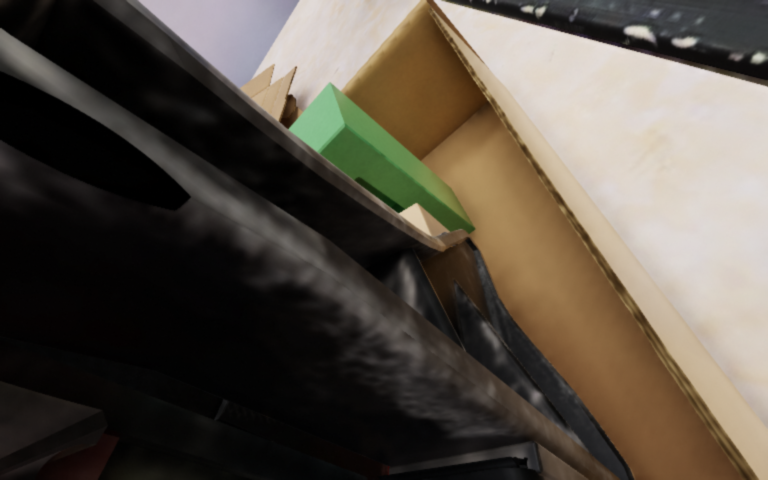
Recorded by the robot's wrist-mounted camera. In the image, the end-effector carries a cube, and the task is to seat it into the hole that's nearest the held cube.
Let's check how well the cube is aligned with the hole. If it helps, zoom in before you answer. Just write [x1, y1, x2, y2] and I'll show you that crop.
[250, 90, 540, 380]
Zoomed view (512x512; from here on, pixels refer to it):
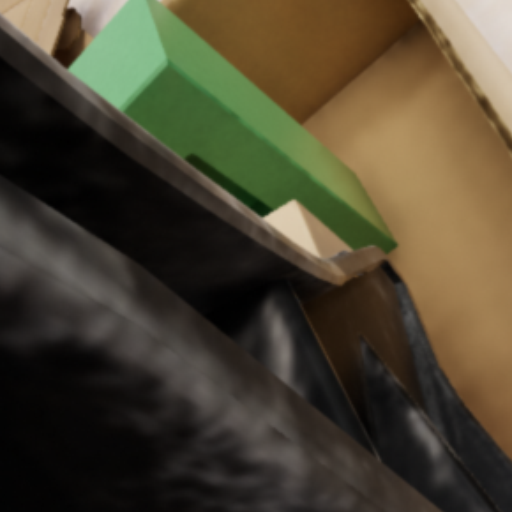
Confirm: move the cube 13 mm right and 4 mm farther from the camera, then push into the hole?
Not yet. That move goes the wrong way. Swing the cube's tail end 12.6 degrees closer to the camera, pivoting on its leading end. Turn it 7.4 degrees counterclockwise, as seen from its tail end. Shift the cube 13 mm left and 4 mm farther from the camera. Then push it straight in.
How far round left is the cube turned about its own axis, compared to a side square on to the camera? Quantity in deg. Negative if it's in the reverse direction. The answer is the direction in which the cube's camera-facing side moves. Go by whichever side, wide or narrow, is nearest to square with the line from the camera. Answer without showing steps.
19.7
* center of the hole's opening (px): (193, 244)
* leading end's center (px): (265, 263)
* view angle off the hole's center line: 45.5 degrees
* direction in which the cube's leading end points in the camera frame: [-0.28, -0.83, 0.49]
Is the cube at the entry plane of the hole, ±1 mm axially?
no
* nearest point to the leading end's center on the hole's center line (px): (209, 296)
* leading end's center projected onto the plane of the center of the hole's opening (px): (245, 212)
